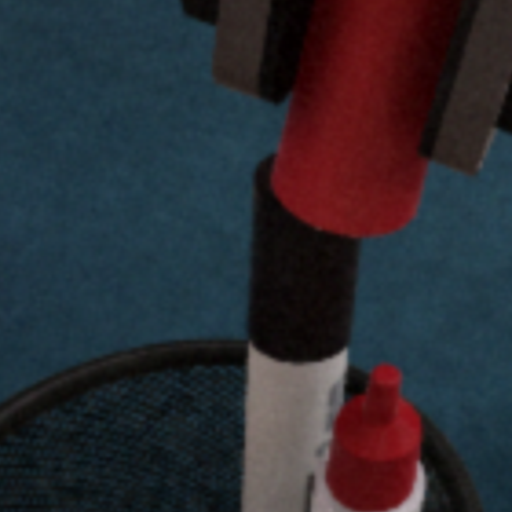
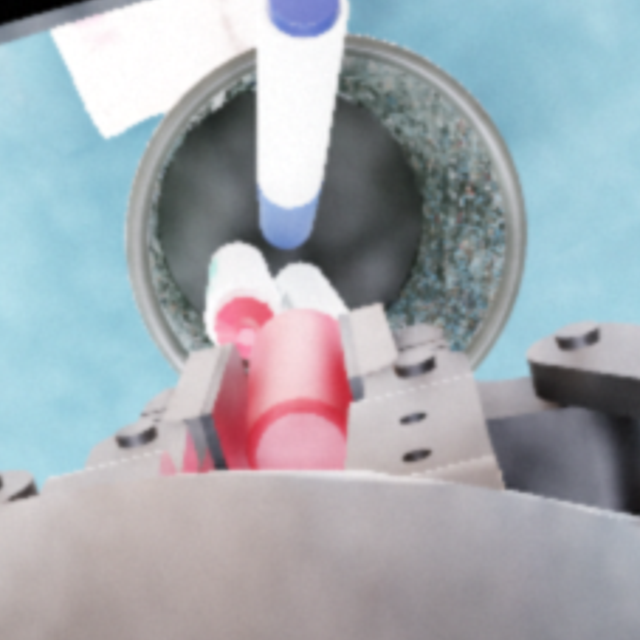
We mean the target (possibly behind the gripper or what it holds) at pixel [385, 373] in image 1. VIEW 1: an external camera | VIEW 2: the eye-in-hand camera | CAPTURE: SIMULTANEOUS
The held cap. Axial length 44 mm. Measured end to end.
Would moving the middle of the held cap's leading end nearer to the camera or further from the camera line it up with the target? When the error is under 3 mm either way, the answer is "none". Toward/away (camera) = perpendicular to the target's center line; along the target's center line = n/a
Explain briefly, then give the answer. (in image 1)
Leading end at (346,191), target at (385,373)
Gap along the axis ≈ 27.6 mm
Pushed straight on, it lands at (337,350)
Its miss has a component of 21.1 px further from the camera
Scale that way ≈ 5.43 px/mm
Offset = 21.1 / 5.43 = 3.9 mm
Answer: nearer

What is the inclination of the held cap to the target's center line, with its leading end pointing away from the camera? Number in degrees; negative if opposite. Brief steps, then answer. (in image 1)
If it were straight, the held cap would be seen about 52° from end-on
It's seen about 55° from end-on
Its tail end leans 55 - 52 = 3° further from the camera, so its leading end points nearer to the camera
Answer: -3

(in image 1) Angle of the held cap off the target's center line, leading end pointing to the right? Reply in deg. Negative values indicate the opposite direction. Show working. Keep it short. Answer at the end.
Leading end at (346,191)
20 mm back along its center line: (381,47)
If it were straight, that would be at (353,46)
The difference has a component of 27.9 px to the right
At about 9.34 px/mm, that's 27.9 / 9.34 = 3.0 mm
Its tail end leans asin(3.0 / 20) = 9° that way, so its leading end points to the left
Answer: -9

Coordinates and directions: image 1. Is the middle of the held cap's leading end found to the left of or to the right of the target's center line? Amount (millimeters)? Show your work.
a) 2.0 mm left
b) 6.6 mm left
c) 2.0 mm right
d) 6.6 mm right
Leading end at (346,191), target at (385,373)
Gap along the axis ≈ 27.6 mm
Pushed straight on, it lands at (337,350)
Its miss has a component of 49.5 px to the left
Scale that way ≈ 7.48 px/mm
Offset = 49.5 / 7.48 = 6.6 mm
Answer: b
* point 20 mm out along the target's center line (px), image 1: (396,263)
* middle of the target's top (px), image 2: (247,336)
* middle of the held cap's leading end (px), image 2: (303,359)
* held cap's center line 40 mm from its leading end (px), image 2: (302,444)
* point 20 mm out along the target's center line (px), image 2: (253,353)
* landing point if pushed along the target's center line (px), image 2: (287,335)
